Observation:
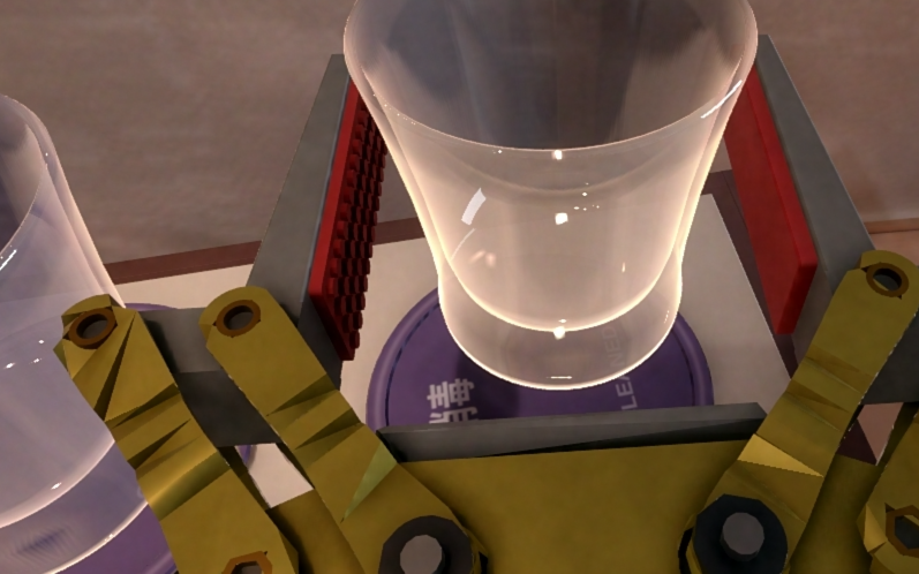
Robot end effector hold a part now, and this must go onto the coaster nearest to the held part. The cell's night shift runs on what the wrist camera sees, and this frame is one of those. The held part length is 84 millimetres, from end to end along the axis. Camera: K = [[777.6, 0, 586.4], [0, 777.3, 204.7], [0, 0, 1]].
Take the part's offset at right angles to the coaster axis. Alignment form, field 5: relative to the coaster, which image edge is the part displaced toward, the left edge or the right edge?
Right edge
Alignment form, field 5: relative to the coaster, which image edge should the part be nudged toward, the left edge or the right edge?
Left edge
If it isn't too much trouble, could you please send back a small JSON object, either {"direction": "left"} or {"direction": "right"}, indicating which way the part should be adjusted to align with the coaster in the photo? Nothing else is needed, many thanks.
{"direction": "left"}
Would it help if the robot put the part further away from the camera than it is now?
No
